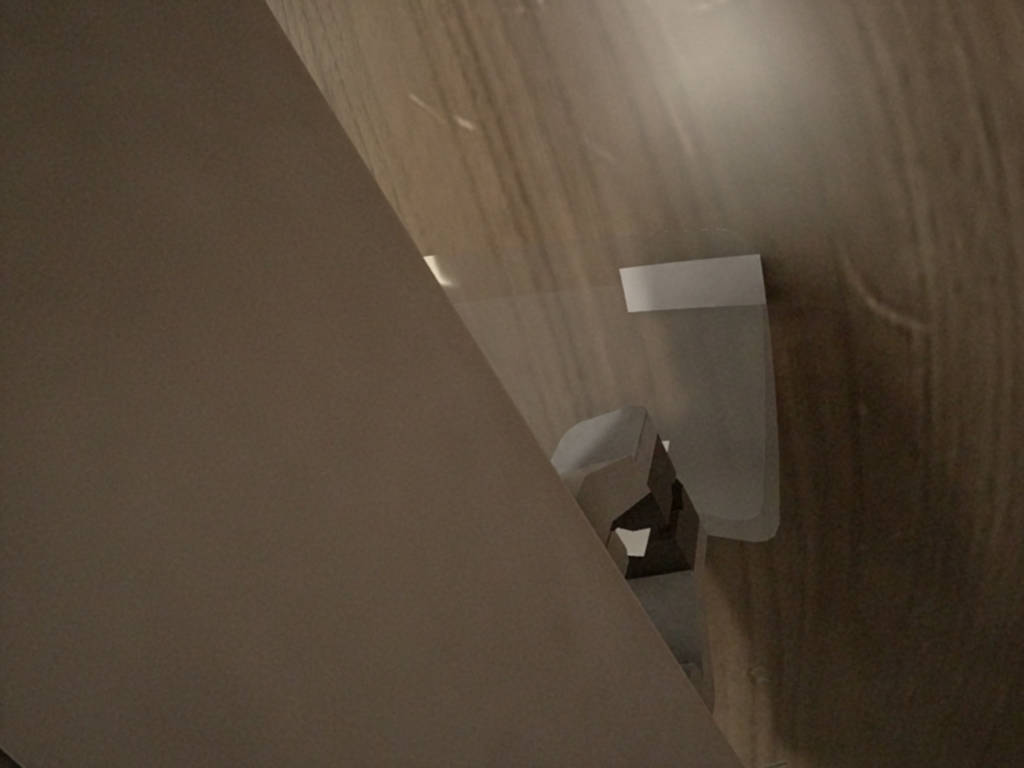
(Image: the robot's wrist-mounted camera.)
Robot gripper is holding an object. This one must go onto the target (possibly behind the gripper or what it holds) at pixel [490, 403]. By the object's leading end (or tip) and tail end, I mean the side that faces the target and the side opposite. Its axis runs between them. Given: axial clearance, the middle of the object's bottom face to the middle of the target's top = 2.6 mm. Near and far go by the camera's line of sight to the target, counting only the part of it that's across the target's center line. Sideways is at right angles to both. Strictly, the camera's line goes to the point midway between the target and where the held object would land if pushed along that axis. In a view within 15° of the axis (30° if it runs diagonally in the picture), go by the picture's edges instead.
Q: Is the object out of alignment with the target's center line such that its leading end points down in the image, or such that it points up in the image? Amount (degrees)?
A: Down, 0.9°

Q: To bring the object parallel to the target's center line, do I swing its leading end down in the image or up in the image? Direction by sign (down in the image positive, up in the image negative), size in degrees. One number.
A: -0.9

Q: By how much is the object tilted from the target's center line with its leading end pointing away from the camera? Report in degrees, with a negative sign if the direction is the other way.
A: -0.8

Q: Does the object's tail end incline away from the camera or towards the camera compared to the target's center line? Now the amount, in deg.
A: Away, 0.8°

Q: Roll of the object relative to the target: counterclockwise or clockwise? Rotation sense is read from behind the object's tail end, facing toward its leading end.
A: Clockwise

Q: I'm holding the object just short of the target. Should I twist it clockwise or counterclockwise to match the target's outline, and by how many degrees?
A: Counterclockwise, 3.9 degrees.

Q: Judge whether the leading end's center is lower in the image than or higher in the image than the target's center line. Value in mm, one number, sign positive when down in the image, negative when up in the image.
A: -11.4
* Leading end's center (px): [470, 365]
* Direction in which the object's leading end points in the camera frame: [0.63, -0.38, 0.68]
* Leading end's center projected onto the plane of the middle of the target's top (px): [476, 362]
